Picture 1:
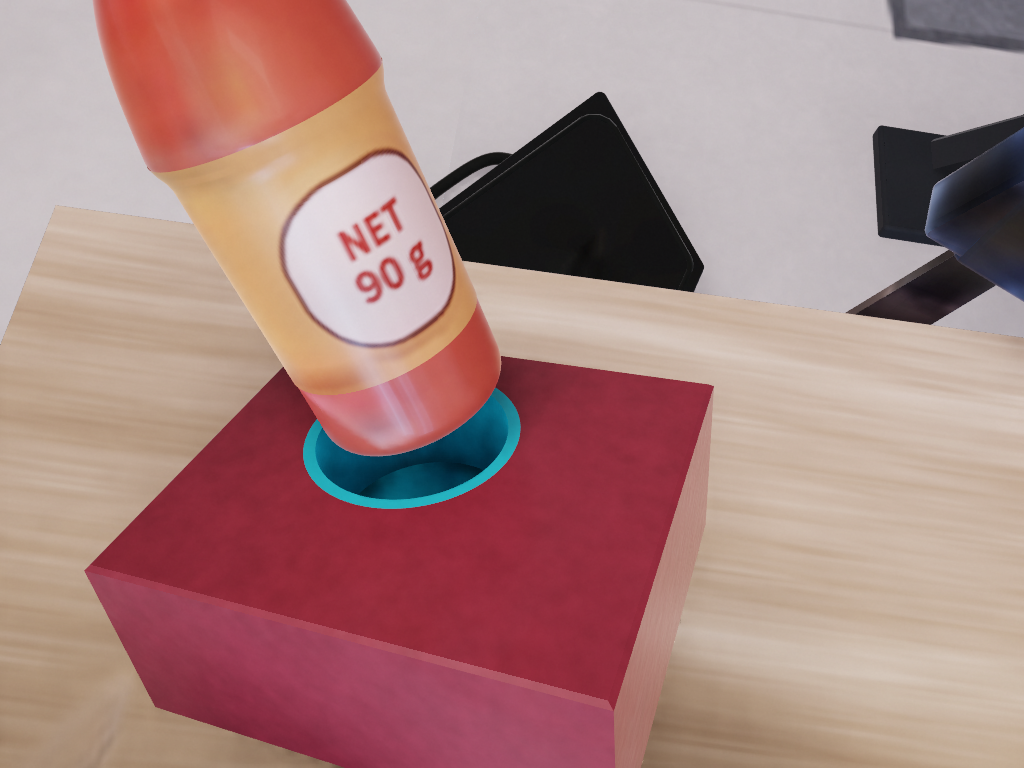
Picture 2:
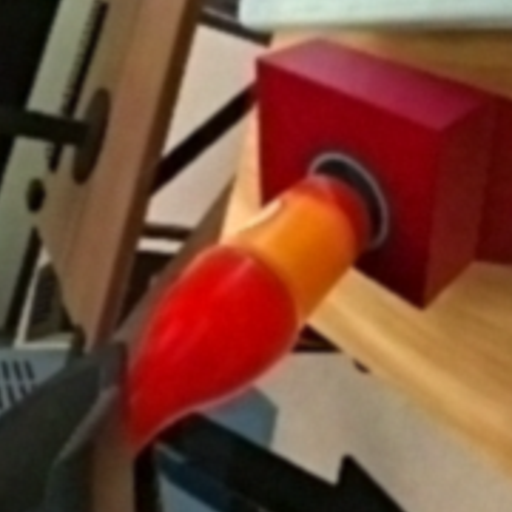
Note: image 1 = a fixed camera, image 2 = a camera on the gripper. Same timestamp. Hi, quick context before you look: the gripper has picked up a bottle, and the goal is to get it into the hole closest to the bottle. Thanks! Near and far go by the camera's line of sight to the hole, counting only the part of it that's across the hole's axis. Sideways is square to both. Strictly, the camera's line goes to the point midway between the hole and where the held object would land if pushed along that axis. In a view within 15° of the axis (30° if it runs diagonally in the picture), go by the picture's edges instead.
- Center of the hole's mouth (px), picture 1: (412, 433)
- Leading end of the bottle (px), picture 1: (420, 402)
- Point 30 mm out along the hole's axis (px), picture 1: (383, 281)
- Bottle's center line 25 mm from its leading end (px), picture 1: (355, 279)
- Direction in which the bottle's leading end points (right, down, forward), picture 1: [0.35, 0.77, 0.53]
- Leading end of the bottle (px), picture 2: (332, 213)
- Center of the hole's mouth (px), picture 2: (345, 202)
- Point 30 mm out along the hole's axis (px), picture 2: (282, 242)
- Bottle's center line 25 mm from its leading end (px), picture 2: (295, 250)
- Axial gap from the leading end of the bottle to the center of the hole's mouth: 5 mm
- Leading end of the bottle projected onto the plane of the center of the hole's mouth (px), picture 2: (342, 207)
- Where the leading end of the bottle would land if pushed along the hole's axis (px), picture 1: (424, 426)
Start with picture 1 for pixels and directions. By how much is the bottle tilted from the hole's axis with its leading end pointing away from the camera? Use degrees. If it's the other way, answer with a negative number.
-4
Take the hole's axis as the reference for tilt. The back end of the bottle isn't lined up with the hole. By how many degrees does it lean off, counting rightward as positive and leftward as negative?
-15°
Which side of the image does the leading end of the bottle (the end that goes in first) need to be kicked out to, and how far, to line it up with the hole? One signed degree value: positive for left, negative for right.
15°
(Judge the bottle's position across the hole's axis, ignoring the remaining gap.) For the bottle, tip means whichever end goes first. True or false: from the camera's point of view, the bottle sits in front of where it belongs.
False
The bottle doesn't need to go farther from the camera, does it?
No, it doesn't.
